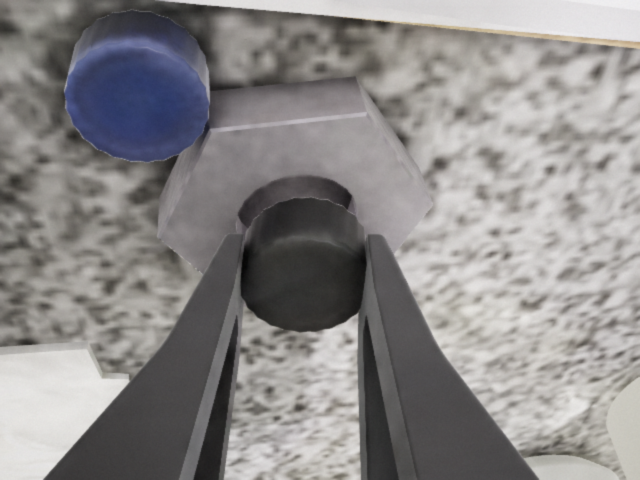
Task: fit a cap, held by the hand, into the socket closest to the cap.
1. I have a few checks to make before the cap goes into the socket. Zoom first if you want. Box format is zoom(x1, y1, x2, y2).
zoom(150, 80, 420, 350)
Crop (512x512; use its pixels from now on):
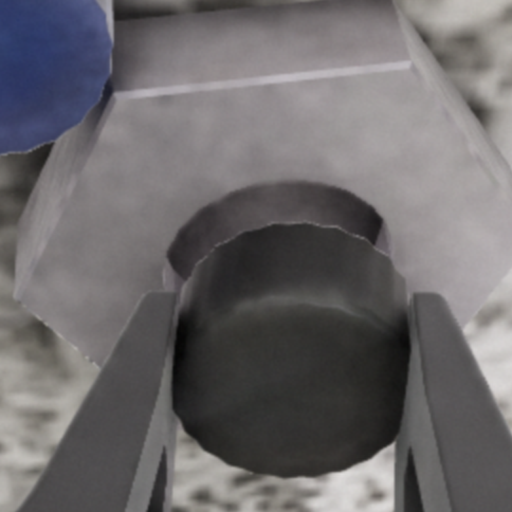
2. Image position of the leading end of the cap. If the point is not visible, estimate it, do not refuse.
(295, 313)
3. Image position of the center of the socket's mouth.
(279, 270)
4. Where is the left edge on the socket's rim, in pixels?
(163, 289)
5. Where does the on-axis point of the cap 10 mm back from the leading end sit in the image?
(293, 375)
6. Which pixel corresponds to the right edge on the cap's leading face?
(413, 302)
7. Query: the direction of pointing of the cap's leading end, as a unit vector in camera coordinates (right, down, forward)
[0.00, -0.62, 0.78]
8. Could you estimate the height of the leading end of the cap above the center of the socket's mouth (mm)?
12
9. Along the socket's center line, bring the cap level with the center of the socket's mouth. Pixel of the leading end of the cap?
(283, 239)
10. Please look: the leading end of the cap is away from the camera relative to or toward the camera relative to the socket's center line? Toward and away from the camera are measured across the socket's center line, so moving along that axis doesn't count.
Toward
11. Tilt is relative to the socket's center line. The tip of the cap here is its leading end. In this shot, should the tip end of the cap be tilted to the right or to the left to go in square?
It should be tilted to the left.
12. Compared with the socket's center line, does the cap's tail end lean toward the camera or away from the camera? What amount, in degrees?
7° toward
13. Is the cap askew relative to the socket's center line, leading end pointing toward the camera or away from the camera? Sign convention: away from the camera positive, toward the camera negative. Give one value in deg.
7
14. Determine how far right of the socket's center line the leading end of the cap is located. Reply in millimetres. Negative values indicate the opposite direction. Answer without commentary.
1
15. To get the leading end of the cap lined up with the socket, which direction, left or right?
Left
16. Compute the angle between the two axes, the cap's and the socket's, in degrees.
10
